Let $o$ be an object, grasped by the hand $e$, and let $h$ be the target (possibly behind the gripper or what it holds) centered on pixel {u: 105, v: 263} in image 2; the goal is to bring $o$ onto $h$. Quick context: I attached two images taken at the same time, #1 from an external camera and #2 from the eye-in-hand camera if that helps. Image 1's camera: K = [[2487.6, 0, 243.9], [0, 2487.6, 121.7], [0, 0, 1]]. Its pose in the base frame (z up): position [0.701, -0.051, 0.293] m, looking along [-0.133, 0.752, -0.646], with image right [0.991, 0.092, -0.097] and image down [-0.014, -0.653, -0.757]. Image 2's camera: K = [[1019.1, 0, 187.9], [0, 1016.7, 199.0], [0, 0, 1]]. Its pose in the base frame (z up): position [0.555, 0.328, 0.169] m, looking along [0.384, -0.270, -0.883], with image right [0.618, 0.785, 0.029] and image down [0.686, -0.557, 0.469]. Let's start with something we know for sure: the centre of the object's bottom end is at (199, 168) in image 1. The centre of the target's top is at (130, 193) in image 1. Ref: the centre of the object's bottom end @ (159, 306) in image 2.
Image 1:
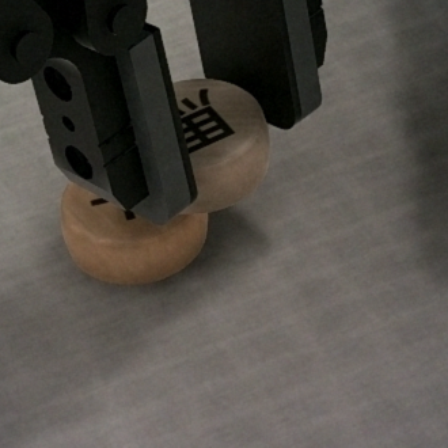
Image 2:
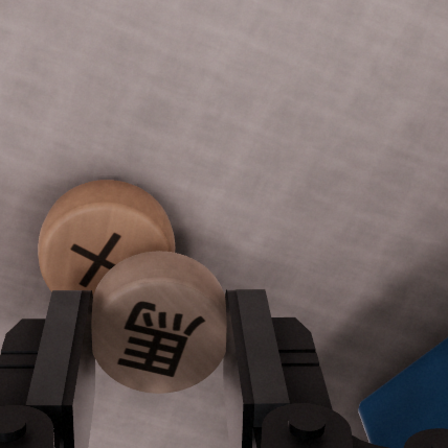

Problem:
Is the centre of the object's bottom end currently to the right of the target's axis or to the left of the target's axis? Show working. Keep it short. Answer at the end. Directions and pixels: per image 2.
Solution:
Leading end at (159, 306), target at (105, 263)
Gap along the axis ≈ 3.0 mm
Pushed straight on, it lands at (159, 297)
Its miss has a component of 54.8 px right
Scale that way ≈ 5.47 px/mm
Offset = 54.8 / 5.47 = 10.0 mm
Answer: right
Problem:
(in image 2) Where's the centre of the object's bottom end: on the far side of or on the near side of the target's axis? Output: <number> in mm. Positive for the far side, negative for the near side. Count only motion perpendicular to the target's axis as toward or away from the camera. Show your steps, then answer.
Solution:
Image 2: leading end at (159, 306), target at (105, 263)
Image 1: leading end at (199, 168), target at (130, 193)
Let g be the gap along the axis, d the offset away from image 2's camera, and s the offset to the right in image 2
s ≈ 10.0 mm
In image 2 it looks 7.1 mm out along the axis: 0.52 g + 0.85 d - 0.04 s = 7.1
In image 1 it looks 2.2 mm out along the axis: 0.75 g - 0.54 d + 0.38 s = 2.2
Solving: g = 2.9 mm, d = 7.0 mm
Answer: +7.0
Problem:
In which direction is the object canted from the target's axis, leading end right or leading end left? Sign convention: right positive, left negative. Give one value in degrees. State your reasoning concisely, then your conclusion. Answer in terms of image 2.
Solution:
Leading end at (159, 306)
10 mm back along its center line: (159, 338)
If it were straight, that would be at (159, 338)
The difference has a component of 0.2 px left
At about 5.76 px/mm, that's 0.2 / 5.76 = 0.0 mm
Its back end leans asin(0.0 / 10) = 0° that way
Answer: 0
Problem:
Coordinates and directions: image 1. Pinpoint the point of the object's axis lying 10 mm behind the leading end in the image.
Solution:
(191, 124)
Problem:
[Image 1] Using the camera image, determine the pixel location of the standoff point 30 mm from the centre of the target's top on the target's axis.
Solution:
(107, 58)
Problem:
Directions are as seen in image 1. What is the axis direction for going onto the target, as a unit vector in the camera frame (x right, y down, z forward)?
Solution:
[0.10, 0.76, 0.65]
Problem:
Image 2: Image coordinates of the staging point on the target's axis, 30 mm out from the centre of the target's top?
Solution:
(97, 364)
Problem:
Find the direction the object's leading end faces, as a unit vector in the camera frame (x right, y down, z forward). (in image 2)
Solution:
[-0.03, -0.46, 0.89]
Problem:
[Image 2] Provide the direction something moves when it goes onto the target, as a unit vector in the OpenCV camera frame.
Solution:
[-0.03, -0.47, 0.88]
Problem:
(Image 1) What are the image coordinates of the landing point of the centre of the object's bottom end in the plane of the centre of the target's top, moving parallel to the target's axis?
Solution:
(200, 181)
